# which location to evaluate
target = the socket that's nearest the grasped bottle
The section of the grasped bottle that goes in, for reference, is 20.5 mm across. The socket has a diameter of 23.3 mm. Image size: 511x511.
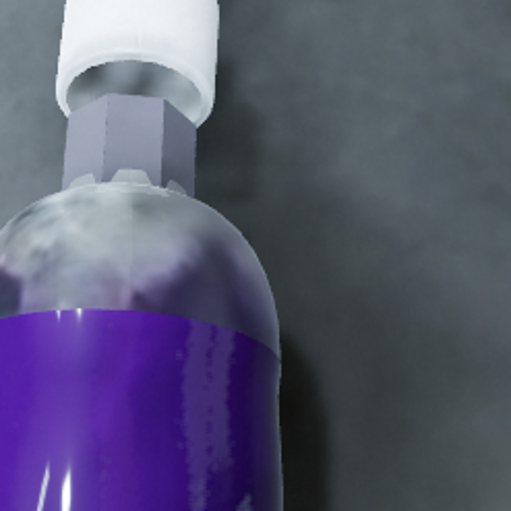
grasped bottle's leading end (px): (130, 135)
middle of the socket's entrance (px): (133, 103)
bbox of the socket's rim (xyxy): [66, 59, 201, 139]
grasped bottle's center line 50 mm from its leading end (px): (113, 432)
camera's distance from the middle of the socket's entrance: 13.2 cm
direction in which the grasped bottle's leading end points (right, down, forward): [0.06, -0.95, 0.30]
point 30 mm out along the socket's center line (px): (119, 268)
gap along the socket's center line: 8 mm
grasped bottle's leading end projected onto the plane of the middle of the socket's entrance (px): (133, 93)
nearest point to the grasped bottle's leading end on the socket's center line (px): (130, 144)

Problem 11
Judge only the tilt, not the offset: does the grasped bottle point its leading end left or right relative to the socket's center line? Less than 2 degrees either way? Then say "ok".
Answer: ok

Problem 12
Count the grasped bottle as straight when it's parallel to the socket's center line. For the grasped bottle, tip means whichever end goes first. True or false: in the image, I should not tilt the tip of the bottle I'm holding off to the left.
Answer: True

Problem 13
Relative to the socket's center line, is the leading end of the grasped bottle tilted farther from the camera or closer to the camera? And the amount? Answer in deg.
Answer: farther, 4 degrees

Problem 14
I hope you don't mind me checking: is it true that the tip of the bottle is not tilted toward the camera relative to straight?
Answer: Yes

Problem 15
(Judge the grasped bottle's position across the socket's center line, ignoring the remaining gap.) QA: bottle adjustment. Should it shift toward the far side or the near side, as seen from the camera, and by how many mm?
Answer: Far side, 3 mm
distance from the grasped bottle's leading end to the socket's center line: 3 mm
